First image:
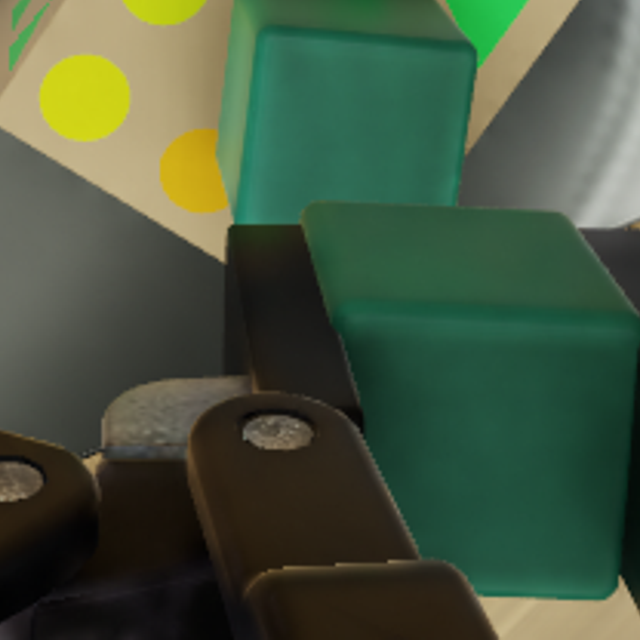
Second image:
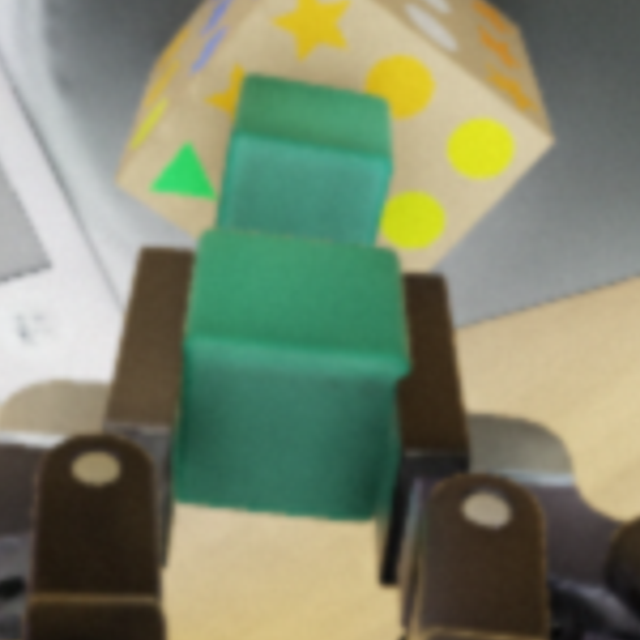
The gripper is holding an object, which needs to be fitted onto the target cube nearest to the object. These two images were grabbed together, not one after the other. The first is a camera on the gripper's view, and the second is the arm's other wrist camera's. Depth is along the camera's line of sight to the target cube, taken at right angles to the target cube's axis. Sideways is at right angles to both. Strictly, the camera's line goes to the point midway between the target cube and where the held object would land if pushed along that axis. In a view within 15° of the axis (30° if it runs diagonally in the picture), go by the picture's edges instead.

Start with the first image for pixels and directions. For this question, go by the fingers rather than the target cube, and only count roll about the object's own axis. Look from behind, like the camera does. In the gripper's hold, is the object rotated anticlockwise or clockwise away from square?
It's rotated clockwise by 2 degrees.

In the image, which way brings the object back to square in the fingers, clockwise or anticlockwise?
anticlockwise

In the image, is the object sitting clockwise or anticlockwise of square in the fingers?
clockwise

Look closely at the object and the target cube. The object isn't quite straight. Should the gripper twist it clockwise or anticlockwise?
clockwise

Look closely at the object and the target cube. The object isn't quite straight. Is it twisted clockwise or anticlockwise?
anticlockwise

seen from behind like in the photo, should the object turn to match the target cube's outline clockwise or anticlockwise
clockwise

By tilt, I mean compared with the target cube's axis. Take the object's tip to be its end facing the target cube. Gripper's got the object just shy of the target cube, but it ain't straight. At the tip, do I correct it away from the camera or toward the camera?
Toward

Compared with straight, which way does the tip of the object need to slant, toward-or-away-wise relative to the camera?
Toward the camera

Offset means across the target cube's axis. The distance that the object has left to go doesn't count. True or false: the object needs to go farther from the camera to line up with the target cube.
False

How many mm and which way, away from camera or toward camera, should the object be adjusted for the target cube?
5 mm toward the camera.

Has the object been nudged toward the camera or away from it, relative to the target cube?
Away from it
